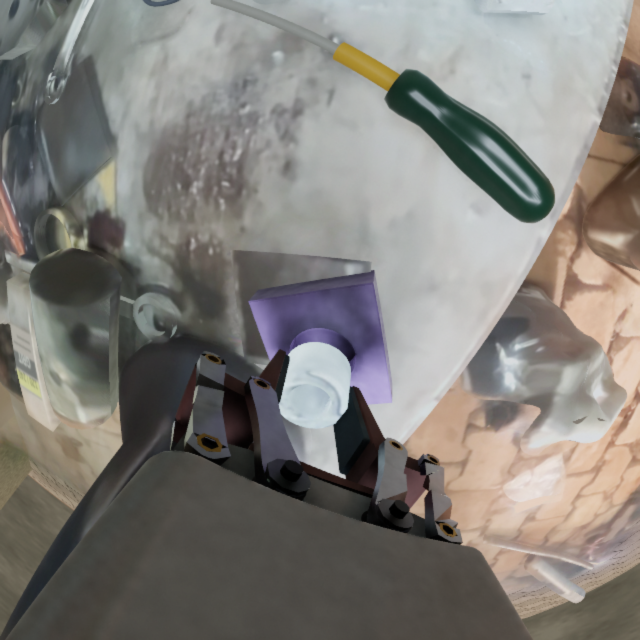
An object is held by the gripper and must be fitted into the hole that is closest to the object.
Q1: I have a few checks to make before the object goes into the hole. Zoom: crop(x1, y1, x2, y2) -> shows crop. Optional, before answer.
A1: crop(240, 290, 370, 420)
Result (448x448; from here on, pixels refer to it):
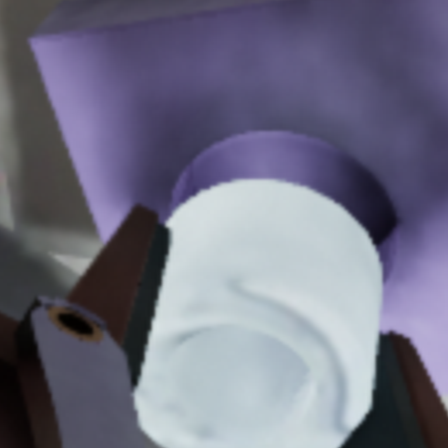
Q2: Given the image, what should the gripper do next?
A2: Swing the object's tail end 3° away from the viewer, pivoting on its leading end. Then push it straight in.
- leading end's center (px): (267, 278)
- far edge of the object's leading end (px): (242, 360)
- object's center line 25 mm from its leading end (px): (243, 376)
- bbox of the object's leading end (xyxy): [155, 180, 381, 365]
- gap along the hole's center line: 12.6 mm
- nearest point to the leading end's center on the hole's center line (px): (269, 276)
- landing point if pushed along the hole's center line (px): (281, 234)
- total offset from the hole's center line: 0.6 mm
